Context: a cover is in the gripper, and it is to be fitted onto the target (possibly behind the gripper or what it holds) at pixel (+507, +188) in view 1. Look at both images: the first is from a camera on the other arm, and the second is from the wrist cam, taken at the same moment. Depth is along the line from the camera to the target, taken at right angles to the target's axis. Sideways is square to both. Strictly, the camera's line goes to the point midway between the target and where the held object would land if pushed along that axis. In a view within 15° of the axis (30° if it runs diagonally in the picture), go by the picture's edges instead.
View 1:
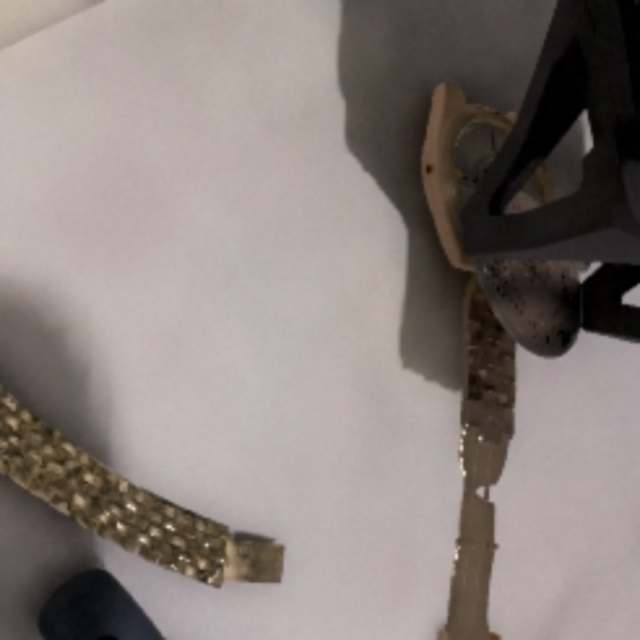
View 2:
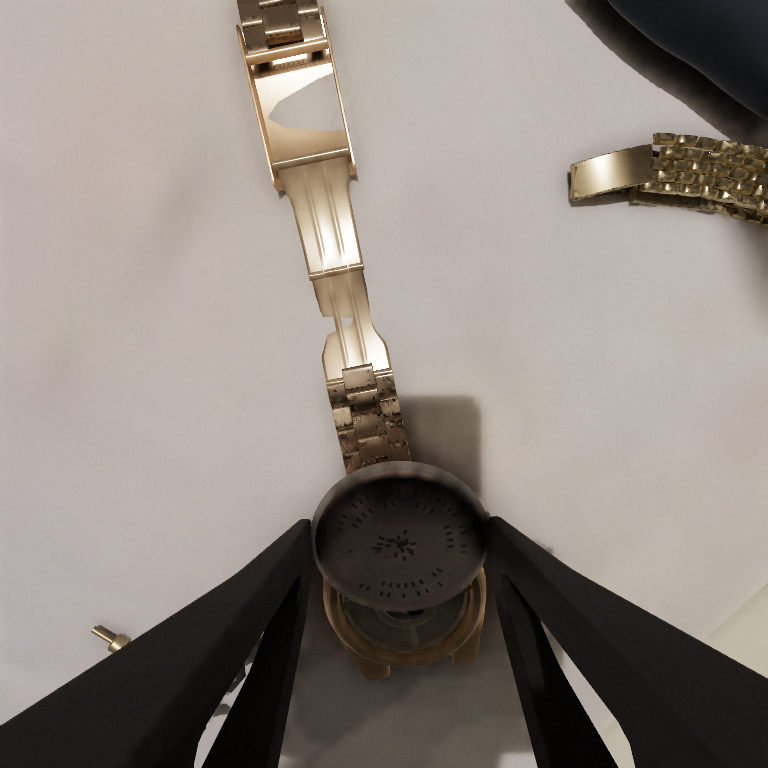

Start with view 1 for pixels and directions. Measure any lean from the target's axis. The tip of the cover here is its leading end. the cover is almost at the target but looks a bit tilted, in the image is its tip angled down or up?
its tip is angled down.
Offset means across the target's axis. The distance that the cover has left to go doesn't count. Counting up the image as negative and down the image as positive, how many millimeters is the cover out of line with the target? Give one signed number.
+24 mm
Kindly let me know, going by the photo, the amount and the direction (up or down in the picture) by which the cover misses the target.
Down, 24 mm
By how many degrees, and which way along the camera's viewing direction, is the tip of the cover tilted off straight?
6° toward the camera
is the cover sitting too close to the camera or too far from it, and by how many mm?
too close to the camera, 14 mm
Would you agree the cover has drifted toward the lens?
Yes
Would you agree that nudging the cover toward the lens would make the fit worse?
Yes
